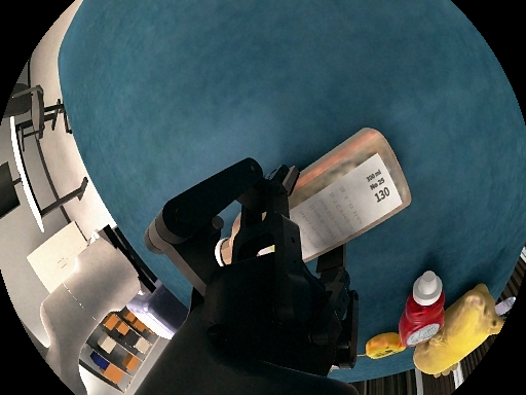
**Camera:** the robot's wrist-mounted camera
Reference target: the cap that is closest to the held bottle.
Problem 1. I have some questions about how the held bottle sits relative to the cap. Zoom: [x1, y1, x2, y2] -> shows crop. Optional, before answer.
[170, 150, 380, 360]
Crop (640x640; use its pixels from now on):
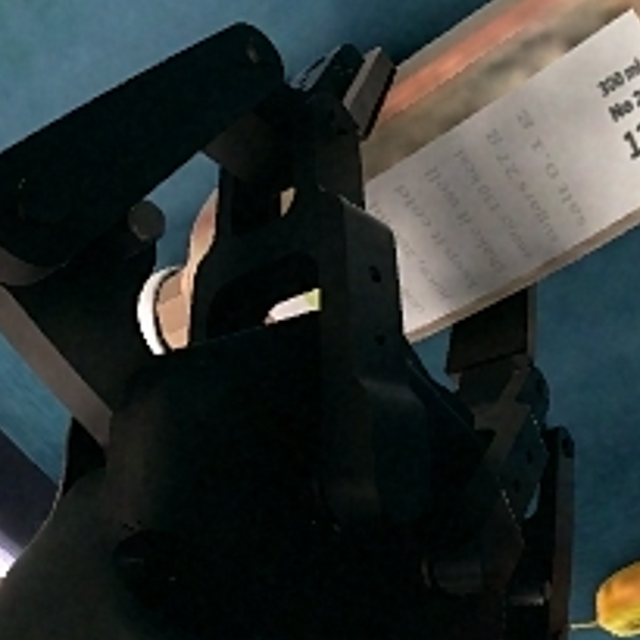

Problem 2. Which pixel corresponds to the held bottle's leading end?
[199, 323]

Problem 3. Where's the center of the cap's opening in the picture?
[193, 324]

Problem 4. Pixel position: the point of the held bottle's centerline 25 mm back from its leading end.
[255, 294]

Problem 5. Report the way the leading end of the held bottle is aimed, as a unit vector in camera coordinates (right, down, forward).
[-0.75, 0.51, 0.41]

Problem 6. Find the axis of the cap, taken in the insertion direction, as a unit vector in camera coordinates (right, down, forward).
[-0.85, 0.35, 0.40]

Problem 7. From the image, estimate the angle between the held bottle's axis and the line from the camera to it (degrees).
49.5

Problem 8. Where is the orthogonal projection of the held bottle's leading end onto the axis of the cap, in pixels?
[210, 320]

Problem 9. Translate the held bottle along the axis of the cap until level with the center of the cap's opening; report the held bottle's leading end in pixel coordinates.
[182, 327]

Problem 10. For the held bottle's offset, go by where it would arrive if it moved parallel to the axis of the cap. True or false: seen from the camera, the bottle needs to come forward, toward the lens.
False

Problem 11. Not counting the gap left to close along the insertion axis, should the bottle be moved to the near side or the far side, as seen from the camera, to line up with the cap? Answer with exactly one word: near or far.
far

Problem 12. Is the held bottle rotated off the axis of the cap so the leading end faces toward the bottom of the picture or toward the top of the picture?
down

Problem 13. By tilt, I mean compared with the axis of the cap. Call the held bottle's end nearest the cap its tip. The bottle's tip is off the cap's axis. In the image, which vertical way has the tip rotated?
Down

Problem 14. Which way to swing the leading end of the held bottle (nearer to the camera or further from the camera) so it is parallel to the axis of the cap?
nearer

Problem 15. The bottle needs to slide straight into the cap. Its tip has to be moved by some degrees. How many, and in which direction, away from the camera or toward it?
3.9 degrees, toward the camera.
